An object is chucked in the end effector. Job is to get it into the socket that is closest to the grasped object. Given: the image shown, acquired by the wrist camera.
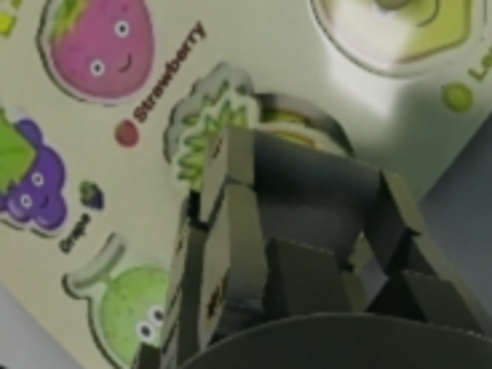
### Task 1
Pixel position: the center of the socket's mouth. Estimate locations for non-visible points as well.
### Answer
(256, 161)

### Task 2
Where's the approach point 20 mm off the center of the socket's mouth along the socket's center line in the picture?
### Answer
(231, 175)

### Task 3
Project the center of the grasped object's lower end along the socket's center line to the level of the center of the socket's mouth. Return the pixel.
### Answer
(273, 185)

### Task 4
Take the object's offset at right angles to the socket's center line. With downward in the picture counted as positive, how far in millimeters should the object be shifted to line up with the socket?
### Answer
-7.1 mm

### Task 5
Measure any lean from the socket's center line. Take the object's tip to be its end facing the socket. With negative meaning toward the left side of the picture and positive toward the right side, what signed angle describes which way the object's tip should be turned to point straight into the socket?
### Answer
-5°

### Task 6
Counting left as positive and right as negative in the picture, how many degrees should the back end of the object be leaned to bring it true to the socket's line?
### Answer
-5°
